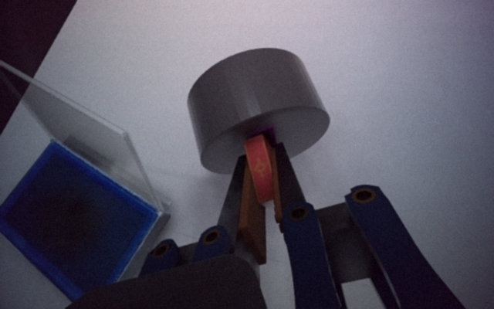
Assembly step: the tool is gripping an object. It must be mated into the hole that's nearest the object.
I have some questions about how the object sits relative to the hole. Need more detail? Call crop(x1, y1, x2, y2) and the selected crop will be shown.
crop(190, 120, 290, 220)
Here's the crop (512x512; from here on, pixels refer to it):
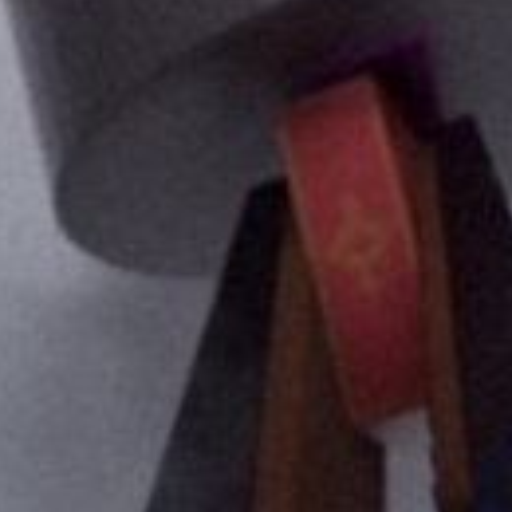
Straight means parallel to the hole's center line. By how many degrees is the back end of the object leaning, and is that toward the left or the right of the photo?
3.9°, toward the left.
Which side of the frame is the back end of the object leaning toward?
Left
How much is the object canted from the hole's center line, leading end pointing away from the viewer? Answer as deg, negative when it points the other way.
+0.9
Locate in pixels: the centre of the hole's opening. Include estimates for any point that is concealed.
(390, 141)
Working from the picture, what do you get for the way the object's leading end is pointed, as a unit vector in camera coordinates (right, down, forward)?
[-0.22, -0.90, 0.38]
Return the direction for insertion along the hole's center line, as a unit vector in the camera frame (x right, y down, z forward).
[-0.28, -0.88, 0.37]
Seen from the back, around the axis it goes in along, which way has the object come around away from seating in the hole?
Counterclockwise
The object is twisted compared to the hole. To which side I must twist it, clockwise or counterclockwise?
Clockwise
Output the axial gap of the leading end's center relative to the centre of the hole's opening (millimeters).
3.3 mm
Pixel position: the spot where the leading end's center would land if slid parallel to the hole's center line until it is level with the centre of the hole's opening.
(368, 134)
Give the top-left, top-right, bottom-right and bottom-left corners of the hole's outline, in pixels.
(307, 80), (423, 39), (453, 187), (365, 218)
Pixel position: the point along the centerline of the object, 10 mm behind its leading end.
(400, 244)
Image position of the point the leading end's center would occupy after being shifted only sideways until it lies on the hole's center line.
(399, 167)
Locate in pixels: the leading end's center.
(378, 161)
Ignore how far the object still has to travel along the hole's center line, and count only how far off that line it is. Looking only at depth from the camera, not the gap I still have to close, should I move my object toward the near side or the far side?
Toward the far side.
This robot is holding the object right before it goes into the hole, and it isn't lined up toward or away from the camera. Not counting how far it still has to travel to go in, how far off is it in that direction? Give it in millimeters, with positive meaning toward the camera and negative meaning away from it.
+4.0 mm
